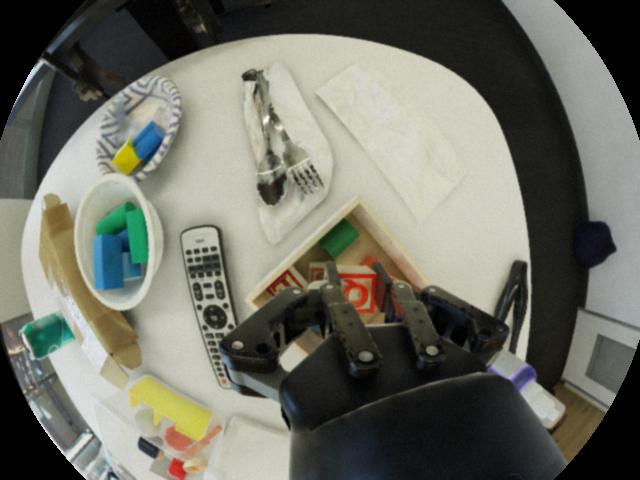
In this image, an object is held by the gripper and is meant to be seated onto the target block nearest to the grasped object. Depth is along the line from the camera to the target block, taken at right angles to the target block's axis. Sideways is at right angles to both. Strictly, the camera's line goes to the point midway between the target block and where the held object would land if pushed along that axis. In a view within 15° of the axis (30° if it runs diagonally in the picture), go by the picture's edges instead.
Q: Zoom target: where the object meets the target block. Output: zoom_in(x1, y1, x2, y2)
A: zoom_in(280, 210, 390, 320)
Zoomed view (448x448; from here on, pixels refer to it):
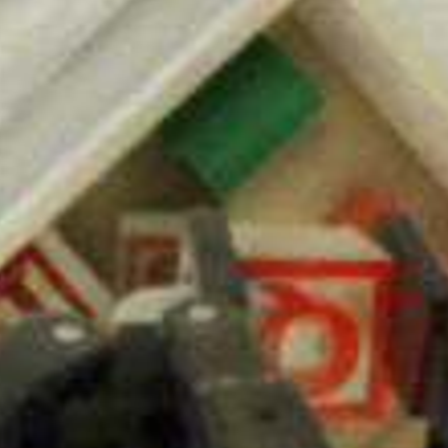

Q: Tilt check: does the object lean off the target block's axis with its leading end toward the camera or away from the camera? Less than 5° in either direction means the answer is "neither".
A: neither

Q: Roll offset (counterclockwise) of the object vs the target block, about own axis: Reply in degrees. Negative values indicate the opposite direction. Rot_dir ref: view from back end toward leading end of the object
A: 0

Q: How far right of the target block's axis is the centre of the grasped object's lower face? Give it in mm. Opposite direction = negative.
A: +18.3

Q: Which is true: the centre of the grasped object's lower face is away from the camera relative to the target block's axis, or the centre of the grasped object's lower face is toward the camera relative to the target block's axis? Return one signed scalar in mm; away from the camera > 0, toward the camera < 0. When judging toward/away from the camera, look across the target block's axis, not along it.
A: -0.4

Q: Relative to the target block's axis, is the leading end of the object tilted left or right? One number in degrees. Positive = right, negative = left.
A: 0

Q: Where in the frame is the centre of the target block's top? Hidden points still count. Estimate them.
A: (183, 295)

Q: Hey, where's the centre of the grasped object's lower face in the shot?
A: (277, 298)

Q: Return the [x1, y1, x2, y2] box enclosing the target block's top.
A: [118, 232, 249, 356]

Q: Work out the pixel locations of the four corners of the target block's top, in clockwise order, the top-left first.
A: (121, 232), (249, 234), (243, 356), (118, 355)

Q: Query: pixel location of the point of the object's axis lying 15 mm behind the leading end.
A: (291, 319)

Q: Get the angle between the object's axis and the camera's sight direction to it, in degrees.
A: 18°

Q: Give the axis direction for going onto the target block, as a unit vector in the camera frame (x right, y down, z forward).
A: [-0.05, -0.07, 1.00]

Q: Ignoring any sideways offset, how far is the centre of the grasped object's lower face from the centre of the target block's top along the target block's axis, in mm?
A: Unclear at this size: probably 14 to 38 mm. A closer look would help.

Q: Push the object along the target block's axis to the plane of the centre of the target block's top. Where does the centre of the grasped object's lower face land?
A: (252, 261)

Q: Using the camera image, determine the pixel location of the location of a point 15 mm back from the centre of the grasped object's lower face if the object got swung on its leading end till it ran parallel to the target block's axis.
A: (291, 319)
